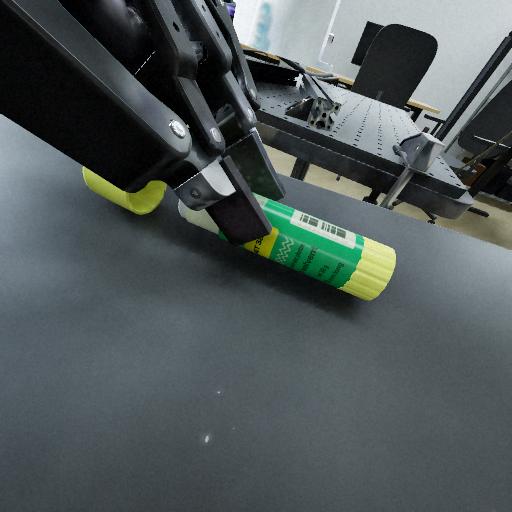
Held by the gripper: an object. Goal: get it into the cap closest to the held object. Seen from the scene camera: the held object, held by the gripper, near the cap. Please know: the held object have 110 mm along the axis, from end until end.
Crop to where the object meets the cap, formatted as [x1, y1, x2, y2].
[70, 70, 330, 330]
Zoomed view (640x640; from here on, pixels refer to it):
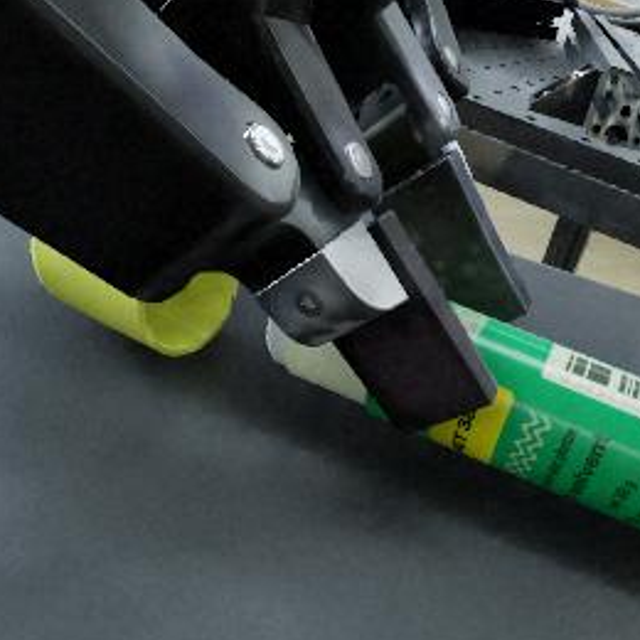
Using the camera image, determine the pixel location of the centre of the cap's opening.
(193, 293)
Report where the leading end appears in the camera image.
(296, 311)
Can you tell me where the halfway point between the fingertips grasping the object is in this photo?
(472, 367)
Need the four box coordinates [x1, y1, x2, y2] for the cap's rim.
[145, 232, 234, 350]
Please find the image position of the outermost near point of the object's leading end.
(273, 298)
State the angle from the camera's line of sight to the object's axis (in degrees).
65
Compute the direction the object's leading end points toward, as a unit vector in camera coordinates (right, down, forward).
[-0.92, -0.39, 0.08]
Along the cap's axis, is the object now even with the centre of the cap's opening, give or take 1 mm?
no
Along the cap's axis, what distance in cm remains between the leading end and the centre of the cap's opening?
2.19 cm
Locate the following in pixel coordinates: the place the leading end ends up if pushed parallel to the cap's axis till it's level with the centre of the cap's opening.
(217, 273)
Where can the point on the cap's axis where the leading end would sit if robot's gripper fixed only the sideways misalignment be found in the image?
(275, 333)
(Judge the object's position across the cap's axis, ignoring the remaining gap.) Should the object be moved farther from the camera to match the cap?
No
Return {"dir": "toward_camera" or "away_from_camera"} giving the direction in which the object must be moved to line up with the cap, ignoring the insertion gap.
{"dir": "toward_camera"}
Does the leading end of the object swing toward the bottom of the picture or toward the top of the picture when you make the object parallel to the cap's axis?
up
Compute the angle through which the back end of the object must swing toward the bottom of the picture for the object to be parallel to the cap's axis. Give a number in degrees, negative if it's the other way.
3
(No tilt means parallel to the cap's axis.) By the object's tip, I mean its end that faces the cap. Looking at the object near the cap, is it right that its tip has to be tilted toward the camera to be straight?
No
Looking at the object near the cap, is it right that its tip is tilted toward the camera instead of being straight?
Yes
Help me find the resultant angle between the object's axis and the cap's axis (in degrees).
5
